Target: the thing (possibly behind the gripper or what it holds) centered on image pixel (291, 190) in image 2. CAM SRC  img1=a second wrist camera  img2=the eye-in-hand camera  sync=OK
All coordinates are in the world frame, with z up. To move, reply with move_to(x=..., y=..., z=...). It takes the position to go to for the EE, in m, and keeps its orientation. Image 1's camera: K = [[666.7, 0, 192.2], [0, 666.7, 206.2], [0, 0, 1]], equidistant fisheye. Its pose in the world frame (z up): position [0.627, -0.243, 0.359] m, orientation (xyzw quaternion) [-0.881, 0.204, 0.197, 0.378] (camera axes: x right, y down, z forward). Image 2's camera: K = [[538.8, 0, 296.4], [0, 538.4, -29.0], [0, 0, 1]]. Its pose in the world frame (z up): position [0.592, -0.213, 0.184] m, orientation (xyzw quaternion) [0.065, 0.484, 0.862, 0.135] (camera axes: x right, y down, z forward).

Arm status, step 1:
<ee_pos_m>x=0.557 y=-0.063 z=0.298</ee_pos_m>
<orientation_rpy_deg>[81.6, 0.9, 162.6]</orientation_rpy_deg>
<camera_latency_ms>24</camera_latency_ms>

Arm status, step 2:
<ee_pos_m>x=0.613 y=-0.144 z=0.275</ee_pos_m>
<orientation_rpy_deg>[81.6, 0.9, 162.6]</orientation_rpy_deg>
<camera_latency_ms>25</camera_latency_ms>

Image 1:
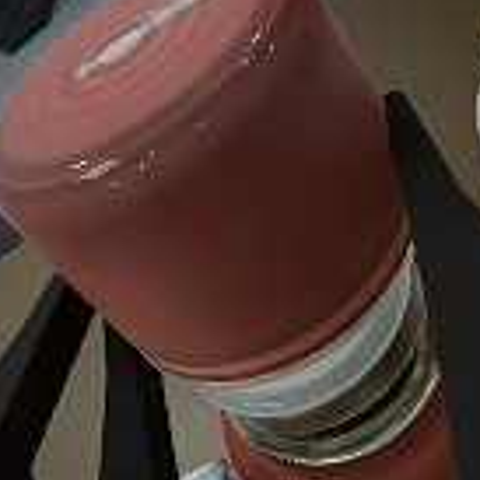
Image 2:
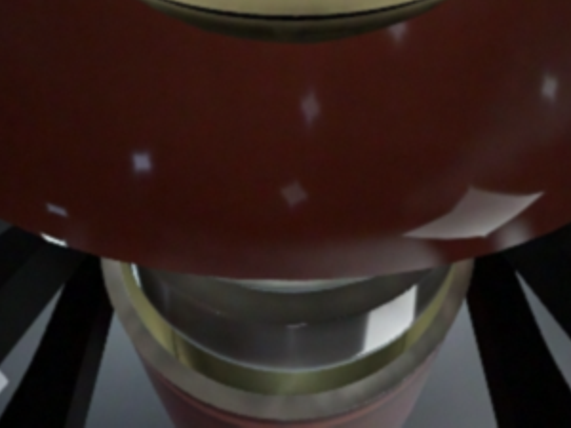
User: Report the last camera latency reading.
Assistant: 25 ms

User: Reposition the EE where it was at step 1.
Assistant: move_to(x=0.557, y=-0.063, z=0.298)

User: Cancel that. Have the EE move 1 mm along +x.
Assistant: move_to(x=0.614, y=-0.144, z=0.275)

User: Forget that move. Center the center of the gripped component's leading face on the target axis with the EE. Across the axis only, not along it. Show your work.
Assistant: Now at x=0.613 y=-0.144 z=0.275
Move by x=-0.002 y=-0.006 z=0.000
x: 0.613 - 0.002 = 0.611
y: -0.144 - 0.006 = -0.150
z: 0.275 + 0.000 = 0.275
Final answer: move_to(x=0.611, y=-0.150, z=0.275)
